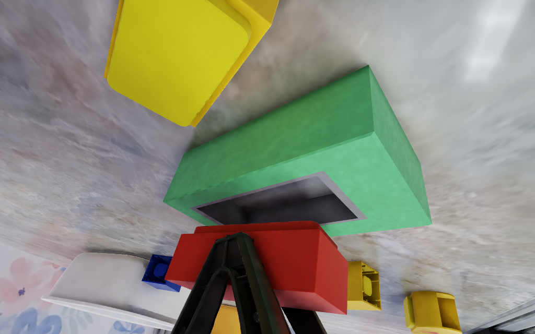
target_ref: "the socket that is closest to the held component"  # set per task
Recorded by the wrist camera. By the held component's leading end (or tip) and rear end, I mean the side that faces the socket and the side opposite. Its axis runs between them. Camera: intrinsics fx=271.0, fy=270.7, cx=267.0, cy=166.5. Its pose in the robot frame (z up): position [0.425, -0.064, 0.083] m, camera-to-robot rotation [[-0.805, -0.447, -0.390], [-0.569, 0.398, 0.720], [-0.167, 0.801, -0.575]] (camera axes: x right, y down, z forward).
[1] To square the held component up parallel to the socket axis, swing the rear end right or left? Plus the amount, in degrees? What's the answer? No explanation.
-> right, 1 deg
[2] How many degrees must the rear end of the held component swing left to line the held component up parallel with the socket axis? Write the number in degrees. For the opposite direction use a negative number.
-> -1
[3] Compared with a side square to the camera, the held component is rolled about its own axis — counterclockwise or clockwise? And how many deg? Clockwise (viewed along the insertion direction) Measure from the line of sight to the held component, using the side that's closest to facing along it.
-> counterclockwise, 34 deg
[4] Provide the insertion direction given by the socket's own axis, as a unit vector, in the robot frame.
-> [0.00, 0.00, -1.00]
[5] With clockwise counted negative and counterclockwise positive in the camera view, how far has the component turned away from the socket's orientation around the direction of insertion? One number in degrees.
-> -9°
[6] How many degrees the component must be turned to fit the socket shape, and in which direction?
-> 9° counterclockwise
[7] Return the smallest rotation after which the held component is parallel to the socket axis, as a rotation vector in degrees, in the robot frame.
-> [2, 0, 0]
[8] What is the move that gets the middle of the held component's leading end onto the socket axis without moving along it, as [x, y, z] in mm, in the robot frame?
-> [0.8, -4.4, 0.0]
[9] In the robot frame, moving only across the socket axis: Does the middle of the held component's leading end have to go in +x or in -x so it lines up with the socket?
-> +x
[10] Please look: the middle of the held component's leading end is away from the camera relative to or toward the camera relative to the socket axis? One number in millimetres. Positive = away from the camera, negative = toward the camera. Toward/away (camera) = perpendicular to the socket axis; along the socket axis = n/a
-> +4.2
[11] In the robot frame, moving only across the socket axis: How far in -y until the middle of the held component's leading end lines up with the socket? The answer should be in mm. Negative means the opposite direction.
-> +4.4
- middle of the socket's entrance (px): (270, 212)
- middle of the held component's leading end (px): (262, 236)
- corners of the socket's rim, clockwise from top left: (196, 208), (317, 175), (358, 218), (242, 235)
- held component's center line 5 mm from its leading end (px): (260, 248)
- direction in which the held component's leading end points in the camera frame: [0.18, -0.81, 0.56]
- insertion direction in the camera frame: [0.17, -0.80, 0.57]
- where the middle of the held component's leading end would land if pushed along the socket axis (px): (266, 216)
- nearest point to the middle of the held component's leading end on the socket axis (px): (267, 233)
